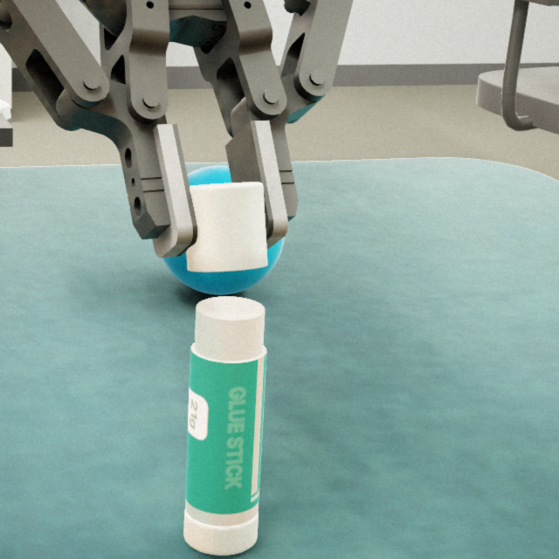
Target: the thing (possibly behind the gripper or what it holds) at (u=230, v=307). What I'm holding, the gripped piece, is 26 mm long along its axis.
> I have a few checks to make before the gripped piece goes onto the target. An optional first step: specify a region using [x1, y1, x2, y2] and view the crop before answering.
[100, 140, 350, 390]
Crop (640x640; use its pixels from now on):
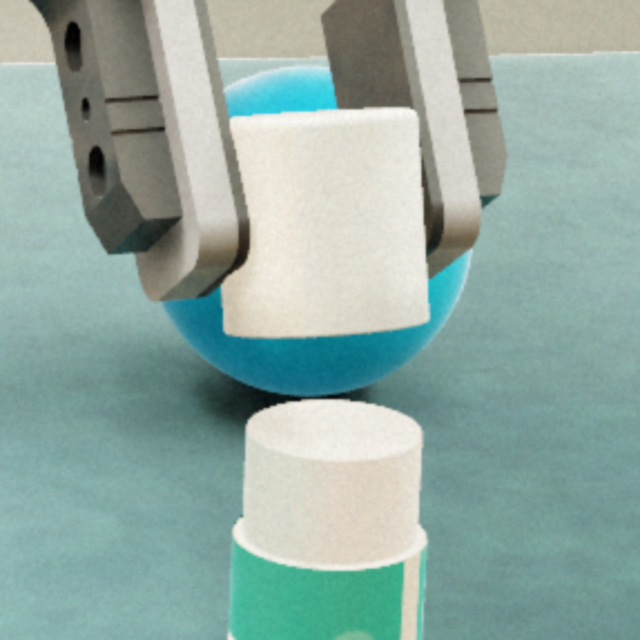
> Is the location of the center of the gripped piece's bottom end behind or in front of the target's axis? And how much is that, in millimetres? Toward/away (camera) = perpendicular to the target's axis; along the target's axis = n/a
3.0 mm in front
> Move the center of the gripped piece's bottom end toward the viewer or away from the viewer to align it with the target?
Away
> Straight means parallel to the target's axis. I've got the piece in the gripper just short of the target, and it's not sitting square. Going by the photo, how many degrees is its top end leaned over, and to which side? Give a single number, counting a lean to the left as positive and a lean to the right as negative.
6°
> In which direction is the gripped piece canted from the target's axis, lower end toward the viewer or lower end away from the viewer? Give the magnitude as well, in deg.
13 degrees toward
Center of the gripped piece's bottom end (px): [327, 326]
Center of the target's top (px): [334, 428]
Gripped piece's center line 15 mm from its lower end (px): [319, 204]
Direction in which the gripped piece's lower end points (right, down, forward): [0.06, 0.99, 0.10]
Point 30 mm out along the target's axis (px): [346, 197]
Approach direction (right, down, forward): [-0.06, 0.94, 0.32]
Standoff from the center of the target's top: 14.3 mm
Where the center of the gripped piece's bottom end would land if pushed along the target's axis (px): [321, 435]
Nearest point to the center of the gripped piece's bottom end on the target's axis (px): [340, 319]
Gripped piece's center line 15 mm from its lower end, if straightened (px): [332, 209]
